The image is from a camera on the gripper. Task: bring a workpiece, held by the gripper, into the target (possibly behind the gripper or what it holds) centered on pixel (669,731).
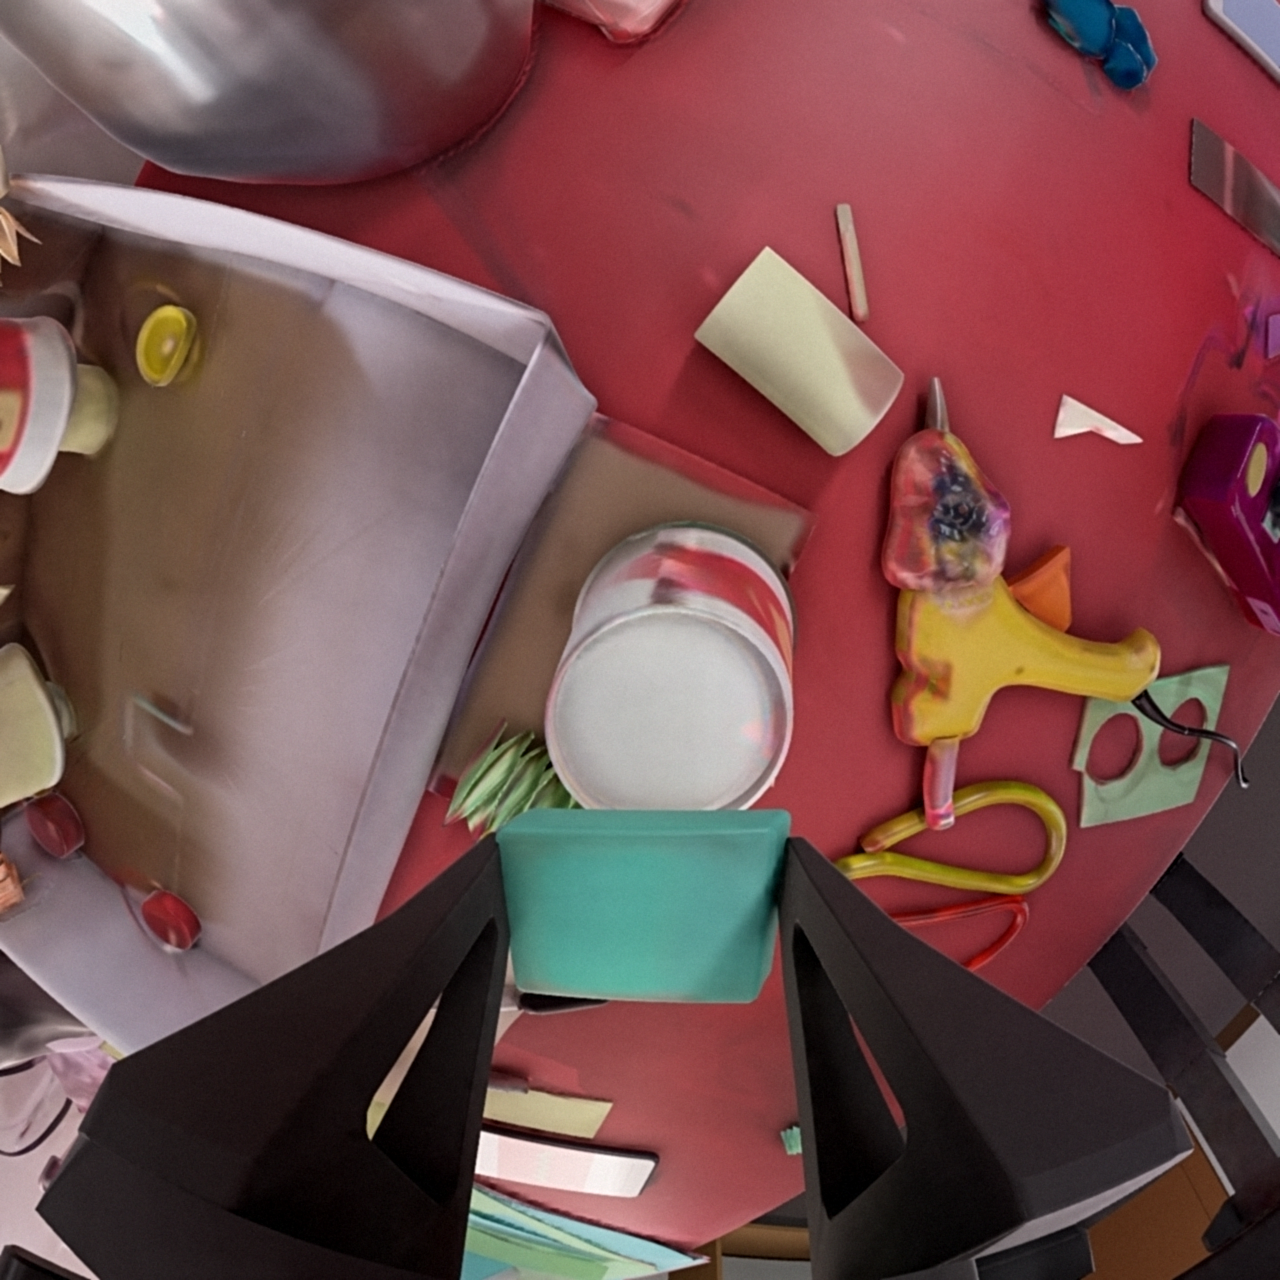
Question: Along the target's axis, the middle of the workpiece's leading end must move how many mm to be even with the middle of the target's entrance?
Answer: 30 mm
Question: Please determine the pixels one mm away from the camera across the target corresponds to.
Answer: 4.3
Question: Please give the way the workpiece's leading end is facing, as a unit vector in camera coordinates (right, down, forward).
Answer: [0.03, -0.25, 0.97]
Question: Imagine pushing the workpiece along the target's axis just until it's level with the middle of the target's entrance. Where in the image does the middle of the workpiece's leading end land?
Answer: [657, 816]
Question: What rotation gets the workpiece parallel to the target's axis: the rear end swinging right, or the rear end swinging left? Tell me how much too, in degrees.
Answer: 0°
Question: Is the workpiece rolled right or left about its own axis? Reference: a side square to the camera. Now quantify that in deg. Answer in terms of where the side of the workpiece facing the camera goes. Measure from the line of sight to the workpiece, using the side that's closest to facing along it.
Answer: 1° left
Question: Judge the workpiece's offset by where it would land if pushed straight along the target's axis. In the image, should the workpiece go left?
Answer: No
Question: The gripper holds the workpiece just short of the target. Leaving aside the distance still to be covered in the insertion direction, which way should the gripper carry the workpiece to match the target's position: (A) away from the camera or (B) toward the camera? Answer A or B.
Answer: B
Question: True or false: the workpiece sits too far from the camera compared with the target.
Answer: True
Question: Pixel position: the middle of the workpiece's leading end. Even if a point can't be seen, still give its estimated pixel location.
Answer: [655, 901]
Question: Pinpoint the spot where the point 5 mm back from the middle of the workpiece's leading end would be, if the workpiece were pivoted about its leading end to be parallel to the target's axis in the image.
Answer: [654, 919]
